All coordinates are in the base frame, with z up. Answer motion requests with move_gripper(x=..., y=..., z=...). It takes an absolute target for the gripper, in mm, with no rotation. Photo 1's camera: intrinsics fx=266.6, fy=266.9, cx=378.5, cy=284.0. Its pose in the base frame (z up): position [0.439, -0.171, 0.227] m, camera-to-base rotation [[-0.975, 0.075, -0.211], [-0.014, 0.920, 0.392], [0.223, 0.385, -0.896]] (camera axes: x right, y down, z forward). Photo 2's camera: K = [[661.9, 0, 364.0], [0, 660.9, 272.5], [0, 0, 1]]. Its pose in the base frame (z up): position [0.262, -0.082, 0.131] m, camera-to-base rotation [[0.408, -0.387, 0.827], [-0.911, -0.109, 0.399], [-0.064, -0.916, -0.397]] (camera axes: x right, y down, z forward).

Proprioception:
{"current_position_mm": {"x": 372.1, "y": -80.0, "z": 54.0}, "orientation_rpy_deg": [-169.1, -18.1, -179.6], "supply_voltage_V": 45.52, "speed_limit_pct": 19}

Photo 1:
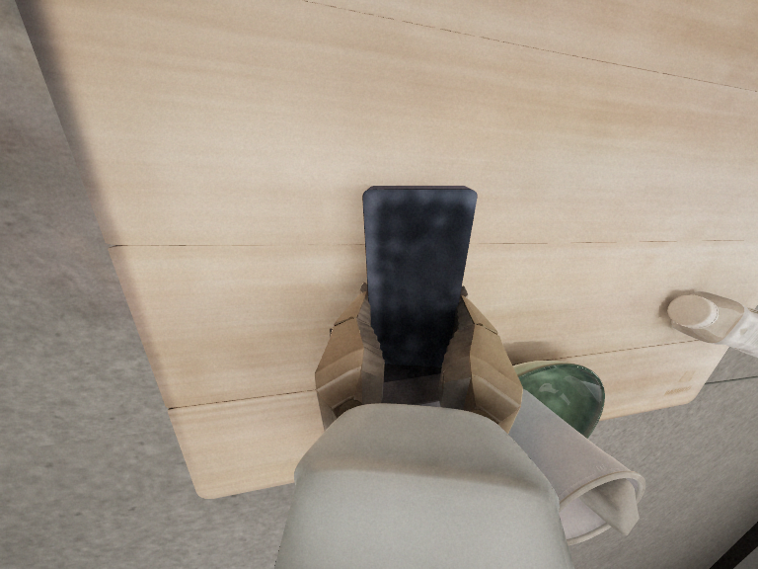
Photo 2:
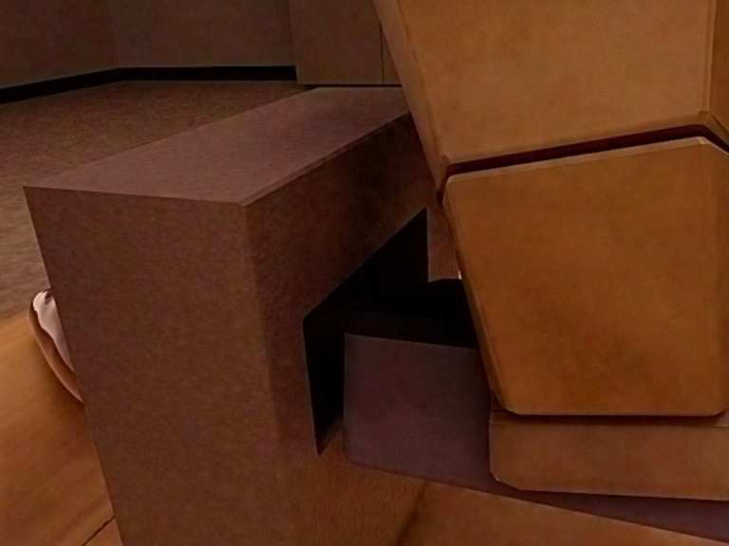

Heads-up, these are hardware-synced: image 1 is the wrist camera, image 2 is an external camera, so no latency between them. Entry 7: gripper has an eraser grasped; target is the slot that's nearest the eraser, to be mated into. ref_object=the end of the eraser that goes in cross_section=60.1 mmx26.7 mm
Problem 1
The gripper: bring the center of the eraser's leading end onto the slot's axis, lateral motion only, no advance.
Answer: move_gripper(x=374.6, y=-80.0, z=61.4)
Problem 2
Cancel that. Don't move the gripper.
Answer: move_gripper(x=372.1, y=-80.0, z=54.0)
